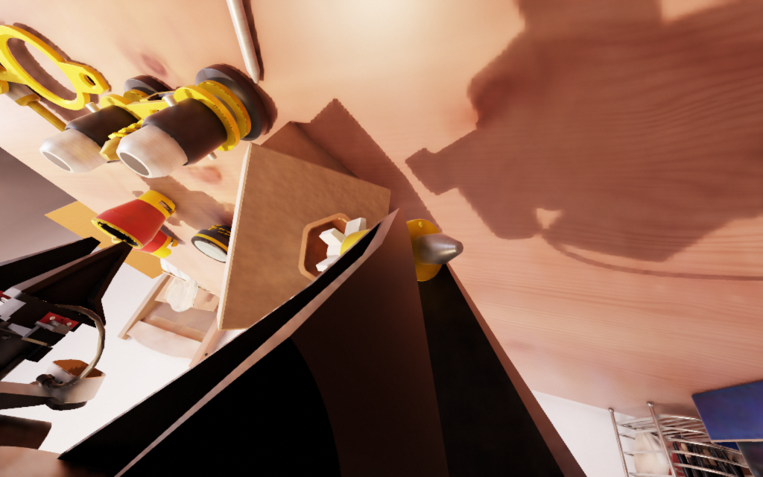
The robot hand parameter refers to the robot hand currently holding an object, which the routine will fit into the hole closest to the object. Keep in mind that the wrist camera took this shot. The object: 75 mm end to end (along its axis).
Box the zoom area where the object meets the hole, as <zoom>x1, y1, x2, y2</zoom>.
<zoom>190, 100, 500, 410</zoom>
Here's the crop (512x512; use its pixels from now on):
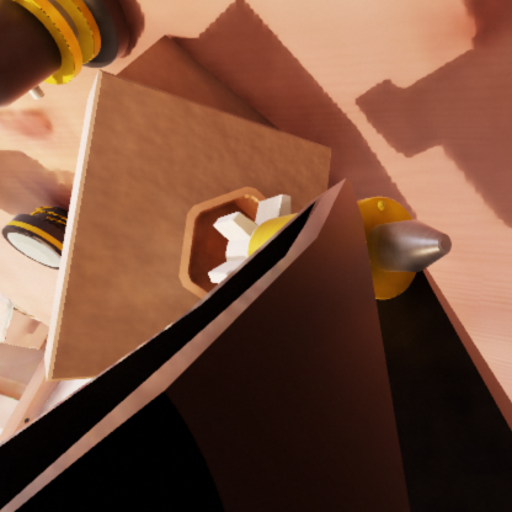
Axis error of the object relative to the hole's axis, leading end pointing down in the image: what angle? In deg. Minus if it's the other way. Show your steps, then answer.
Leading end at x=257, y=254
50 mm back along its center line: x=349, y=249
If it were straight, that would be at x=364, y=260
The difference has a component of 10.1 px up in the image
At about 4.65 px/mm, that's 10.1 / 4.65 = 2.2 mm
Its back end leans asin(2.2 / 50) = 3° that way, so its leading end points down in the image
Answer: +3
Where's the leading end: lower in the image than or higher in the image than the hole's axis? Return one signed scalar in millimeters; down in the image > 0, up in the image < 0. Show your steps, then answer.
Leading end at x=257, y=254, hole at x=243, y=251
Gap along the axis ≈ 10.7 mm
Pushed straight in, it lands at x=242, y=253
Its miss has a component of 2.0 px down in the image
Scale that way ≈ 2.9 px/mm
Offset = 2.0 / 2.9 = 0.7 mm
Answer: +0.7
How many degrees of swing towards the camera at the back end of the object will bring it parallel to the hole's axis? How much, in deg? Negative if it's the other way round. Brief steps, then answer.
If it were straight, the object would be seen about 28° from end-on
It's seen about 23° from end-on
Its back end leans 28 - 23 = 5° towards the camera, so its leading end points away from the camera
Answer: -5
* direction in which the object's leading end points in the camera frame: [-0.52, 0.08, 0.85]
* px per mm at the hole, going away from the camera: 2.6
